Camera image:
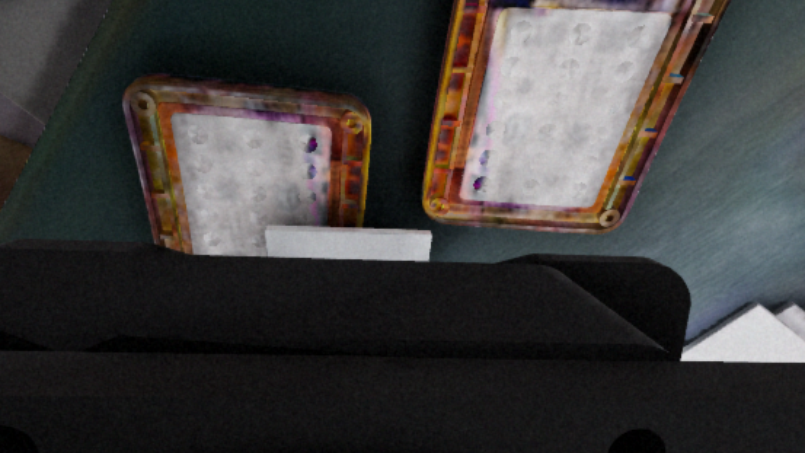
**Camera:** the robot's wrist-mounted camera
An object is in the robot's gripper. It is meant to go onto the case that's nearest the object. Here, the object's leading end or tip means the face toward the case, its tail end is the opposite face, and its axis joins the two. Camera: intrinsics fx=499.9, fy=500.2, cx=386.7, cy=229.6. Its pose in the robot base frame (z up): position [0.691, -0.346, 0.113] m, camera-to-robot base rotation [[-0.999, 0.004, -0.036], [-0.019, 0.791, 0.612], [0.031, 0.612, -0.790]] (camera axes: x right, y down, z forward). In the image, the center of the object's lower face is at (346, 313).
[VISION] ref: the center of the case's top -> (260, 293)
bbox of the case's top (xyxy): [108, 76, 375, 416]
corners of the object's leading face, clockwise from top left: (266, 224), (431, 229), (410, 383), (278, 381)
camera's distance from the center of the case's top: 15.0 cm
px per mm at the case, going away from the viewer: 2.4
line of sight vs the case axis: 46 degrees
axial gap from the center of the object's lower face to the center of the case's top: 6.7 mm
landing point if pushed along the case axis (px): (347, 296)
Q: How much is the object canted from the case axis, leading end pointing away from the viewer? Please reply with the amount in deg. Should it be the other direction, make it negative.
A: 5
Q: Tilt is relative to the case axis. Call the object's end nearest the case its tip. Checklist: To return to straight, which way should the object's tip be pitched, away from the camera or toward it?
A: The tip should be pitched 5° toward the camera.
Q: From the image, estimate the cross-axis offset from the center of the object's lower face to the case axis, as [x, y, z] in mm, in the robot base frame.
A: [25.2, -1.4, 0.0]
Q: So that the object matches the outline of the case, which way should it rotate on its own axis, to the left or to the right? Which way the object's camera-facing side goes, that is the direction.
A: right
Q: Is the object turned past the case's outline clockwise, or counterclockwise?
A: counterclockwise
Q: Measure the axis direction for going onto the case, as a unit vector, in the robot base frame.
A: [0.00, 0.00, -1.00]
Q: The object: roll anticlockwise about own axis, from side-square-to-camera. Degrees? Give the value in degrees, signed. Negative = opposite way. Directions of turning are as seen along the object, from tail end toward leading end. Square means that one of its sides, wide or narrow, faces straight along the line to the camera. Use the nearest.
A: 0
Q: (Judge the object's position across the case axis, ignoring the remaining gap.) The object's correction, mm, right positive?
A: -25.0 mm
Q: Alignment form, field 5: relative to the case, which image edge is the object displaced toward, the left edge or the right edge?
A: Right edge
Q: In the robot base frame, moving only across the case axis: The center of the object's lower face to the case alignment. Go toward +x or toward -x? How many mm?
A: +x, 25.2 mm
